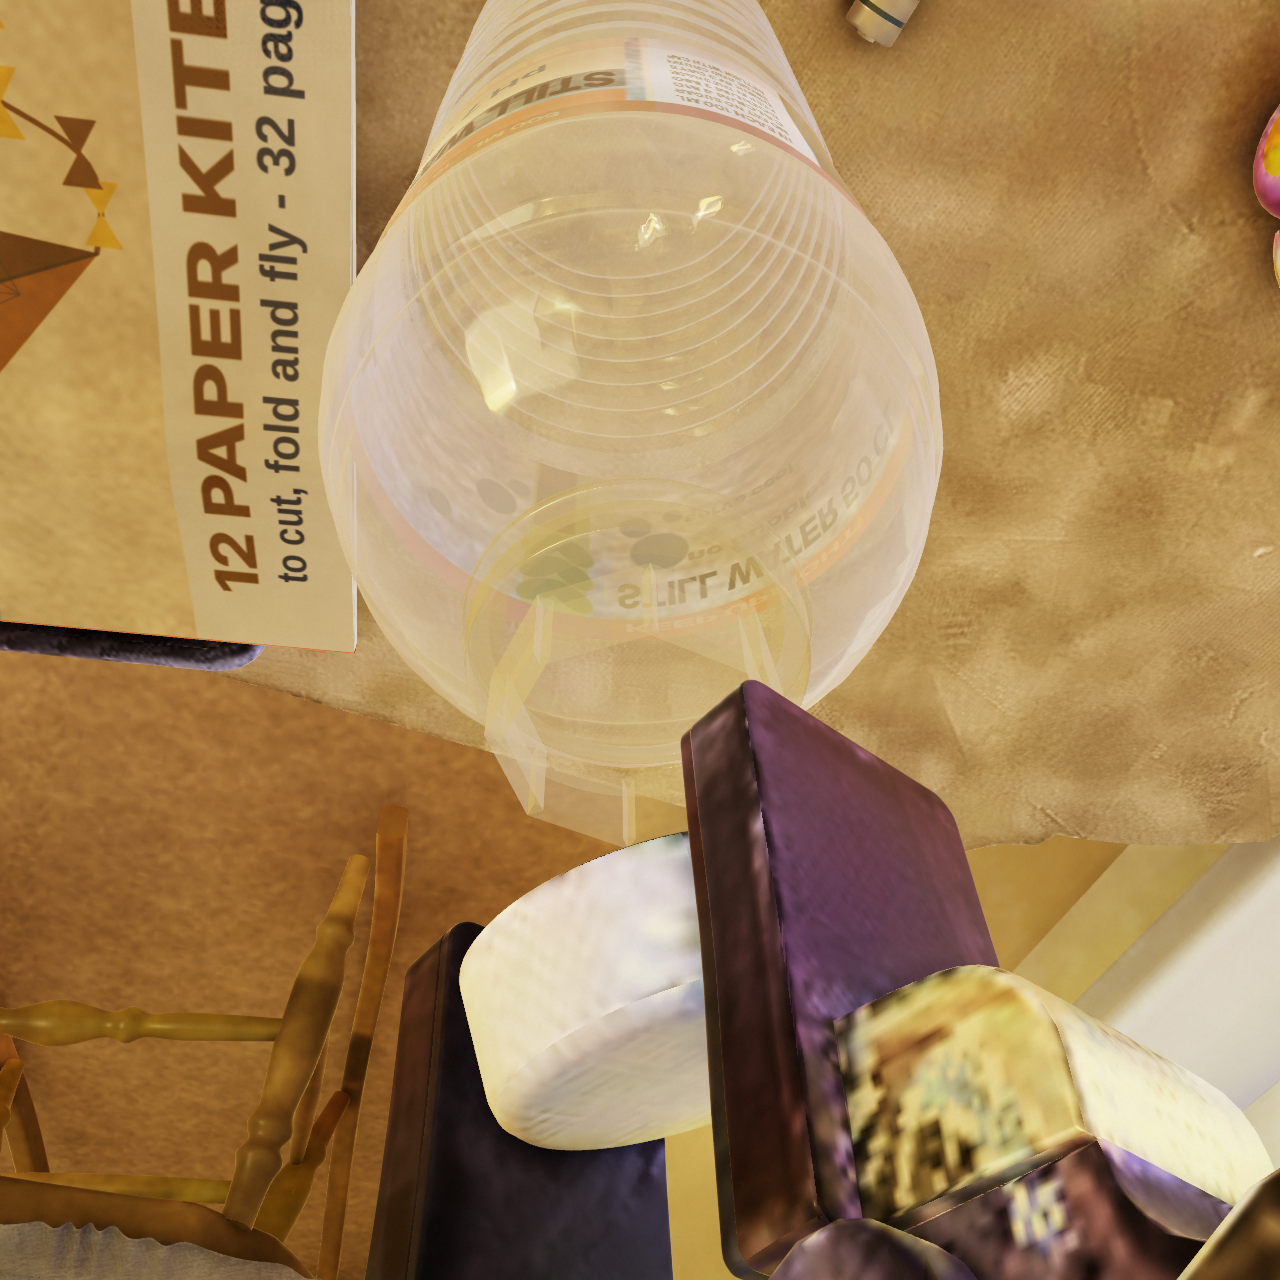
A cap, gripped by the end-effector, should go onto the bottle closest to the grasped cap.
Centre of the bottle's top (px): (639, 743)
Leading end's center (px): (653, 931)
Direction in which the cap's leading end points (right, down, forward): [-0.28, -0.76, 0.59]
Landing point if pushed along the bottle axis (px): (649, 814)

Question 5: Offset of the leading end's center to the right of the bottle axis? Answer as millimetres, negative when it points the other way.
1

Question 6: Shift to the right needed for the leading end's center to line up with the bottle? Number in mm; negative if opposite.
-1

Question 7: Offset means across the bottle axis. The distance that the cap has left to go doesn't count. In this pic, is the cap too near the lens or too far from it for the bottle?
Too far

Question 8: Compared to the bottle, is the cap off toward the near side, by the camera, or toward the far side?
Toward the far side, 8 mm.

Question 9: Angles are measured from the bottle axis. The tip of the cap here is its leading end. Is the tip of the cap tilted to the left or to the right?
The tip is tilted to the left.

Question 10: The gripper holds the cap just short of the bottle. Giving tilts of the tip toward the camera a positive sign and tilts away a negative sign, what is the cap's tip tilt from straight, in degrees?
+15°

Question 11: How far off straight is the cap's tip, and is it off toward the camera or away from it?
15°, toward the camera
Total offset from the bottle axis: 8 mm
